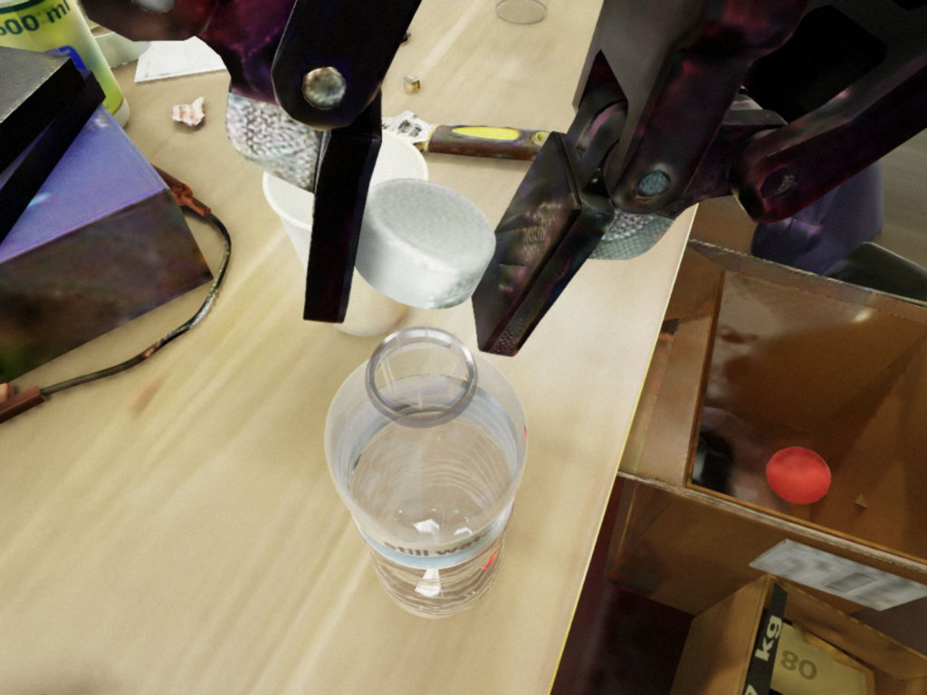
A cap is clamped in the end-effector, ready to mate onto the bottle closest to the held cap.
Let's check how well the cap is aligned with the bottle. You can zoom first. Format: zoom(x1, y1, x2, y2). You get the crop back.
zoom(250, 140, 600, 490)
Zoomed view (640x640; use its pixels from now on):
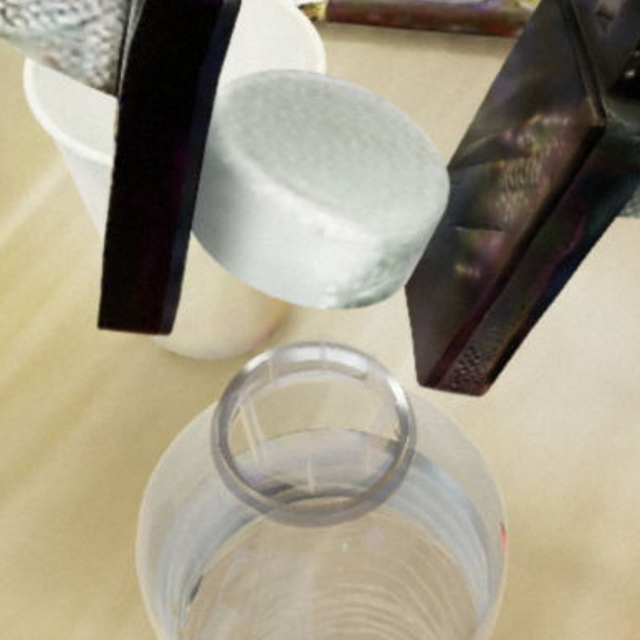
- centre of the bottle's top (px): [316, 396]
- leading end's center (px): [301, 221]
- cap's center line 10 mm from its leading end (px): [328, 146]
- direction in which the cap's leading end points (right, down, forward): [-0.32, 0.66, 0.68]
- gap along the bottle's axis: 36.6 mm
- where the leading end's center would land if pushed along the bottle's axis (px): [314, 407]
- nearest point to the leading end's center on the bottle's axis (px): [305, 209]
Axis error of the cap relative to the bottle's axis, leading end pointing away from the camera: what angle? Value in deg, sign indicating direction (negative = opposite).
-8
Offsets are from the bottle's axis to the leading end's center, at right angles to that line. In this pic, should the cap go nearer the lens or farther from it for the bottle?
Farther
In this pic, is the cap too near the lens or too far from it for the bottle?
Too near
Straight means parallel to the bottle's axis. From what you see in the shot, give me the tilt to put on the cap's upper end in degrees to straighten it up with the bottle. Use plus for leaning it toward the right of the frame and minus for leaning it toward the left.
-18°
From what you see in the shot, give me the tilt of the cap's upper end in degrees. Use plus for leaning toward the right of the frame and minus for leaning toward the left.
18°
